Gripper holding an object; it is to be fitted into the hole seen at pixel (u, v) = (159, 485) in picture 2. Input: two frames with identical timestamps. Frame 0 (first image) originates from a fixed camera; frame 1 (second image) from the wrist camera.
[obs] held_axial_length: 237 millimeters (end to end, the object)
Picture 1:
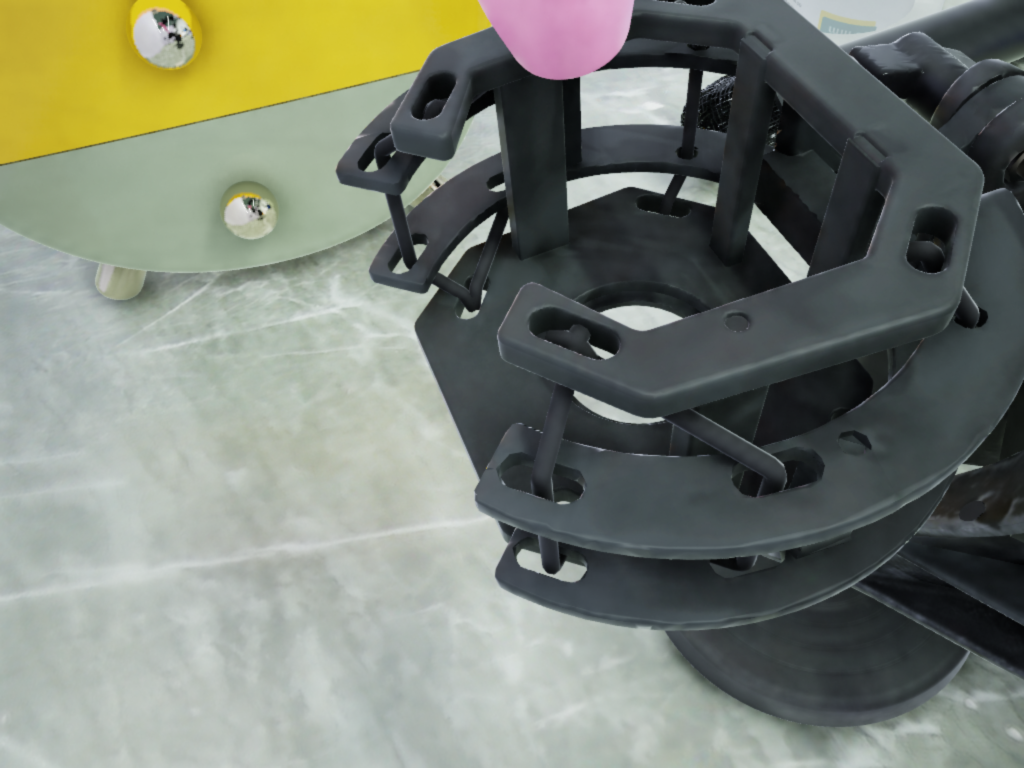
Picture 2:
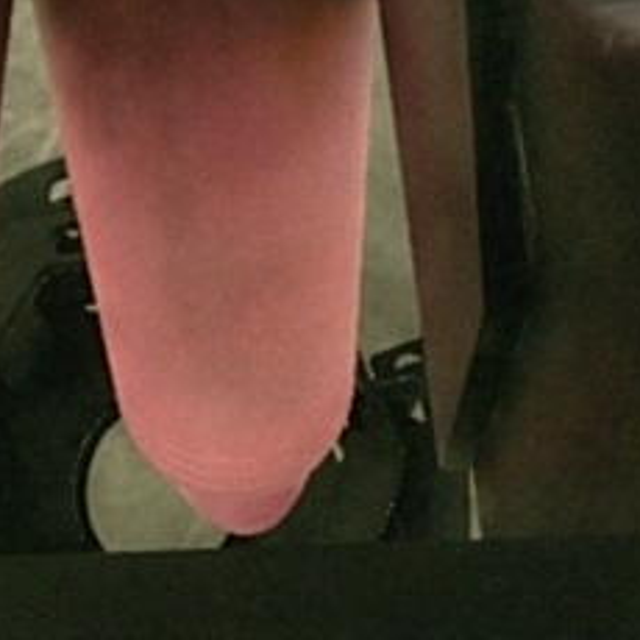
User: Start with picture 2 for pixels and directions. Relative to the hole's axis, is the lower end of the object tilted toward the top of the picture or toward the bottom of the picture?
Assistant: Down
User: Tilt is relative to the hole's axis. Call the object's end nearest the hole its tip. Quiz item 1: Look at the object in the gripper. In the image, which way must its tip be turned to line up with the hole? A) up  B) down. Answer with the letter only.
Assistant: A
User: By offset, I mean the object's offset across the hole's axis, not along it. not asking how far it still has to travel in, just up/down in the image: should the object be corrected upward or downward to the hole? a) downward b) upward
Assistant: b
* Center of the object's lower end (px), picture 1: (570, 37)
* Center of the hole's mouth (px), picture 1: (639, 347)
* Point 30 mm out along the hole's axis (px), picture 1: (642, 222)
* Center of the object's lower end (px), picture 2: (243, 475)
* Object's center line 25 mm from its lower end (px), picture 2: (238, 406)
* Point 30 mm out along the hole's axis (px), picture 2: (149, 461)
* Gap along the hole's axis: 52.4 mm
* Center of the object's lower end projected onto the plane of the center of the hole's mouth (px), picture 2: (246, 516)
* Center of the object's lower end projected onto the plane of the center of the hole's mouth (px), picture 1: (584, 293)
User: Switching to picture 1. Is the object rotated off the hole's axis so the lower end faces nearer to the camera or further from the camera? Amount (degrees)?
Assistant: 11.2° further
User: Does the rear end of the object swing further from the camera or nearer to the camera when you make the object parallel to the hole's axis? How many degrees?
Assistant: 11.2° further
